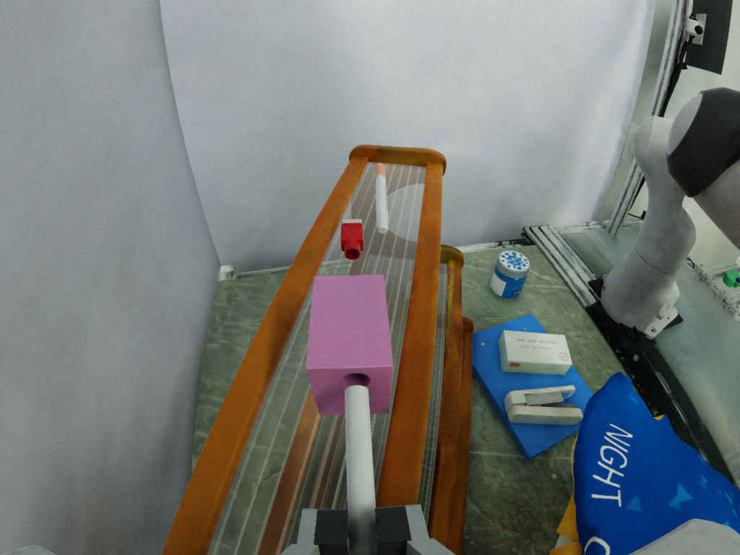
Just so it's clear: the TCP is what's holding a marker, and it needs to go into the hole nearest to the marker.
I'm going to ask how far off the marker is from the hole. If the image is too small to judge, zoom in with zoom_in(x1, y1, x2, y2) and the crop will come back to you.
zoom_in(290, 310, 440, 460)
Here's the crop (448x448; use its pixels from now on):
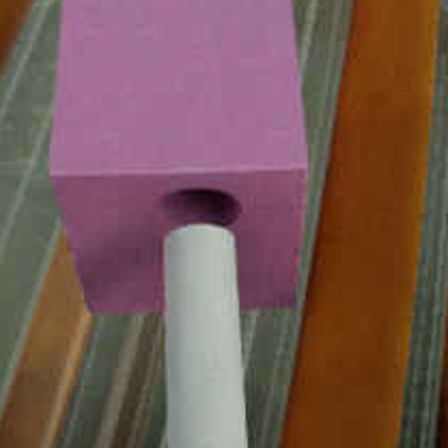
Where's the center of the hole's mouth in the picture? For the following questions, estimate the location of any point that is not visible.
[197, 211]
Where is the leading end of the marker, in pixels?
[199, 241]
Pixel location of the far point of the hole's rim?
[198, 232]
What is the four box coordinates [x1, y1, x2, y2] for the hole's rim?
[153, 188, 241, 232]
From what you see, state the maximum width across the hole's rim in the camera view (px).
89 px
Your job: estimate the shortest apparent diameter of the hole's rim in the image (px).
45 px
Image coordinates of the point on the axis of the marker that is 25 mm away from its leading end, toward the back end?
[206, 413]
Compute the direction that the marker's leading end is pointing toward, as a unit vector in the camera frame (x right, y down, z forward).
[-0.05, -0.68, 0.73]
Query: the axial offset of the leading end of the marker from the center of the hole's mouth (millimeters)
6.8 mm
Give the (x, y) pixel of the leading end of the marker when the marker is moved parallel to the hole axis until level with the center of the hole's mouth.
[198, 199]
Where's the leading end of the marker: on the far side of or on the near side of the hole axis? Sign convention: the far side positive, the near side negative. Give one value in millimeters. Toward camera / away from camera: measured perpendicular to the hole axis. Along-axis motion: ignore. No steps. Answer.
-3.3
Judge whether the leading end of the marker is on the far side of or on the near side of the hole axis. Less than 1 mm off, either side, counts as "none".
Near side
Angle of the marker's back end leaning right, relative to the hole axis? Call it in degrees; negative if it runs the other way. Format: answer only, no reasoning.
0
